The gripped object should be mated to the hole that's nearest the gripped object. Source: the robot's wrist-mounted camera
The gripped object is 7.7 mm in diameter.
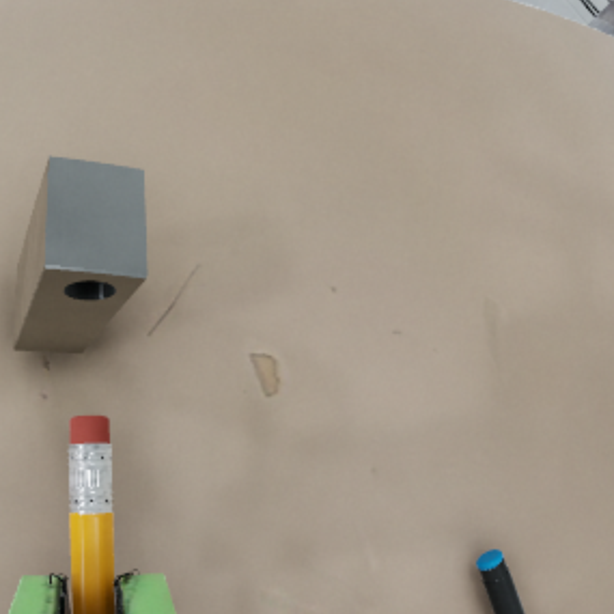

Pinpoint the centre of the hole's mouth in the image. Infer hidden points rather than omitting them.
(89, 291)
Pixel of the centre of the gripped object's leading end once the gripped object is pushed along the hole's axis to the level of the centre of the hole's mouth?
(89, 284)
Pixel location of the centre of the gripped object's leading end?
(89, 417)
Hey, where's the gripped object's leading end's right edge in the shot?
(109, 416)
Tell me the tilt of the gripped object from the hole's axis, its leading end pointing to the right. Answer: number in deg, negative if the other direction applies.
-1.1
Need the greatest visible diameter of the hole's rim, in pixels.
52 px
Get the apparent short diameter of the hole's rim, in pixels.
20 px
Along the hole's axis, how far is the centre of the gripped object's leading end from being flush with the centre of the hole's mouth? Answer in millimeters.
25.0 mm
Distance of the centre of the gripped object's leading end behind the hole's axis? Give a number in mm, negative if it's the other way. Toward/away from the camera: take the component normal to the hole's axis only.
-3.1
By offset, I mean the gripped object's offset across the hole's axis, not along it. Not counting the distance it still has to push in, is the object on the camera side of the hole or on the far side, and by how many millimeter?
On the camera side, 3.1 mm.
